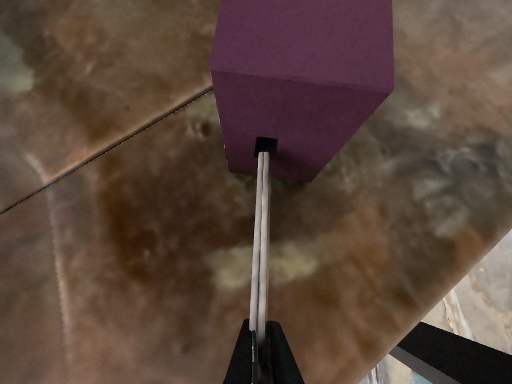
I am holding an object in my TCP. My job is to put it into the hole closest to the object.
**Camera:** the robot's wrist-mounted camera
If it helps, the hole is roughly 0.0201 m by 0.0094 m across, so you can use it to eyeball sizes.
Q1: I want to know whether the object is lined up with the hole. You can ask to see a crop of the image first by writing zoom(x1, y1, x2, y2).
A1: zoom(150, 100, 370, 320)
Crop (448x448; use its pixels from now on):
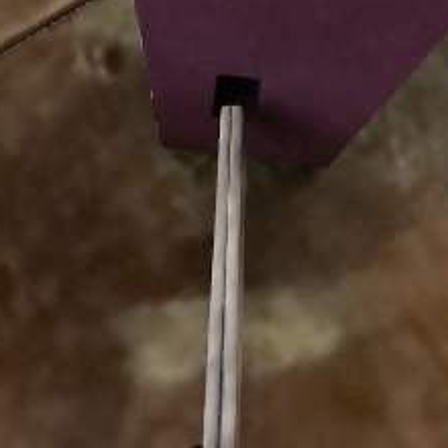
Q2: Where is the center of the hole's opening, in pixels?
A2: [237, 100]
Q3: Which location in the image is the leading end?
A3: [234, 120]
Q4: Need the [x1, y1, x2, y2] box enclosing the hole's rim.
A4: [211, 73, 269, 123]
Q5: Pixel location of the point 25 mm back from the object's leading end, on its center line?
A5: [229, 246]
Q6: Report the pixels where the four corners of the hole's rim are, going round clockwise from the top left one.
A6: [215, 73], [269, 80], [255, 123], [211, 117]
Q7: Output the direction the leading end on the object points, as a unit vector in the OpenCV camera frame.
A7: [0.05, -0.96, 0.27]
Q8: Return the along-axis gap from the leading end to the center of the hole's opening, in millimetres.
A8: 3
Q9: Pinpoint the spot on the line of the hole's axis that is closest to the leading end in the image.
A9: [236, 115]
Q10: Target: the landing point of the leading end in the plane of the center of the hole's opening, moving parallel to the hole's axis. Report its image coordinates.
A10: [236, 106]
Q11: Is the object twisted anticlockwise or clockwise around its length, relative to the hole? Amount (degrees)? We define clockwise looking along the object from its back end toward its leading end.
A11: 9° anticlockwise
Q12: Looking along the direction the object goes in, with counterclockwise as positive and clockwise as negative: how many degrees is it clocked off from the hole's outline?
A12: 9°
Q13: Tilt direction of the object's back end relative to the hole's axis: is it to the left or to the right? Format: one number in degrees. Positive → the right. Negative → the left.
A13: 4
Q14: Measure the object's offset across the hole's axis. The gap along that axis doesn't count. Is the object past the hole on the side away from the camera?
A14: Yes
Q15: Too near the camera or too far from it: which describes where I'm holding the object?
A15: Too far from it.
